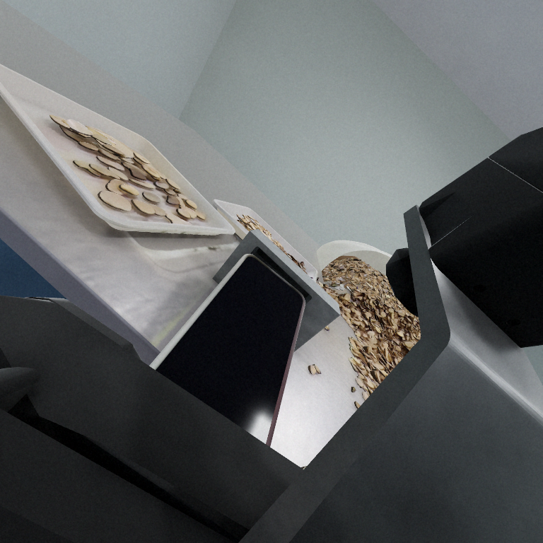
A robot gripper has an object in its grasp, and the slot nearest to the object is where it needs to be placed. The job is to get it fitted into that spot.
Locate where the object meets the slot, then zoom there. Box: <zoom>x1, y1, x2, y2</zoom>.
<zoom>150, 180, 410, 440</zoom>
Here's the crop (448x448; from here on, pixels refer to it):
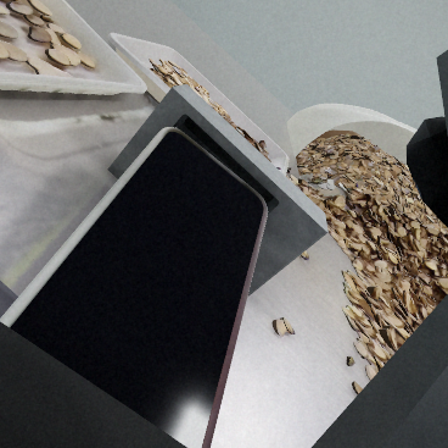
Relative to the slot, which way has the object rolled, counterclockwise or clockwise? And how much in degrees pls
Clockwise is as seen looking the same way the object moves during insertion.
Clockwise, 1°
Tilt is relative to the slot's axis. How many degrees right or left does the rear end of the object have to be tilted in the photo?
4° right.
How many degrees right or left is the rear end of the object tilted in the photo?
4° left.
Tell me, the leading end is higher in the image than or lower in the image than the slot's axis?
Higher
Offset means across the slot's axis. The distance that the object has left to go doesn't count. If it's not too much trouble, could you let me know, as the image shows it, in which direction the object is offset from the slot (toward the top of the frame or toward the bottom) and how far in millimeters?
Toward the top of the frame, 1.9 mm
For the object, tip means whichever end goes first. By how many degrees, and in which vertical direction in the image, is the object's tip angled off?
19° up
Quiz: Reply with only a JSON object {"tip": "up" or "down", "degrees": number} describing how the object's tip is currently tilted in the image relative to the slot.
{"tip": "up", "degrees": 19}
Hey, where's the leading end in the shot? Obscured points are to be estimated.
(217, 166)
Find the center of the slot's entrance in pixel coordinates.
(224, 165)
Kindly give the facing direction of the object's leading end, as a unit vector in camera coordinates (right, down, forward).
[0.30, -0.55, 0.78]
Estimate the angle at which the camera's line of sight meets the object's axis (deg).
39°
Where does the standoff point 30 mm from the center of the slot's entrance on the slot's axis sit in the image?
(213, 180)
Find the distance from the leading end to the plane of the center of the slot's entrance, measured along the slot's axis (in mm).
10.8 mm
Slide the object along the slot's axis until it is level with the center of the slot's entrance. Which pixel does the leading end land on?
(221, 162)
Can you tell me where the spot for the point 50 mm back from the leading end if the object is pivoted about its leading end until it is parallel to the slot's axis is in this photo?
(193, 196)
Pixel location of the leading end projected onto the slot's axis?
(221, 170)
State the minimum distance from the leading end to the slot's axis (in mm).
3.2 mm
